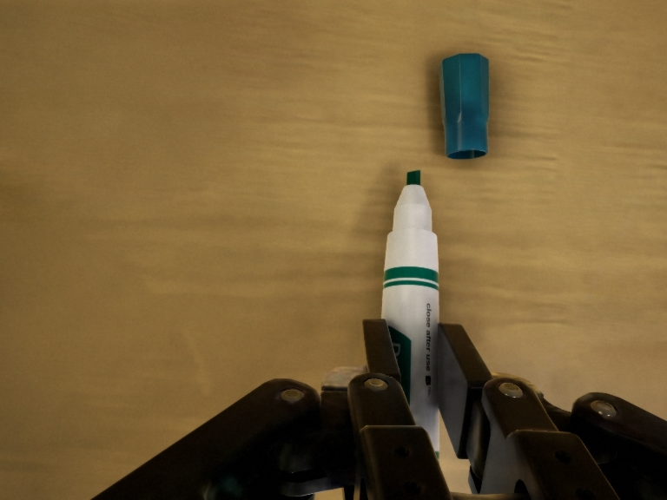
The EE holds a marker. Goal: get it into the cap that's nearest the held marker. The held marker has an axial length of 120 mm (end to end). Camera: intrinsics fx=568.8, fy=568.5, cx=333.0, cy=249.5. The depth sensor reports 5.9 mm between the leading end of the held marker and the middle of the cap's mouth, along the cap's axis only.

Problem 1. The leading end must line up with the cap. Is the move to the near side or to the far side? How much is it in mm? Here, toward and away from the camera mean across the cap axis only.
Far side, 10 mm
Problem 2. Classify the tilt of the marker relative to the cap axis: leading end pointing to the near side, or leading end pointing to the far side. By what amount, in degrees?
Far side, 15°
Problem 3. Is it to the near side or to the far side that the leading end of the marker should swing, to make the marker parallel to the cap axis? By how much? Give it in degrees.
Near side, 15°
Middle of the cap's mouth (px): (466, 154)
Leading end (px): (415, 168)
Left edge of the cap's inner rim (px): (447, 156)
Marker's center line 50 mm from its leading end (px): (411, 315)
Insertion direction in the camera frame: [-0.02, -1.00, 0.07]
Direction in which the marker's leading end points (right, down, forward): [0.07, -0.95, 0.31]
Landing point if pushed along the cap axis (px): (414, 151)
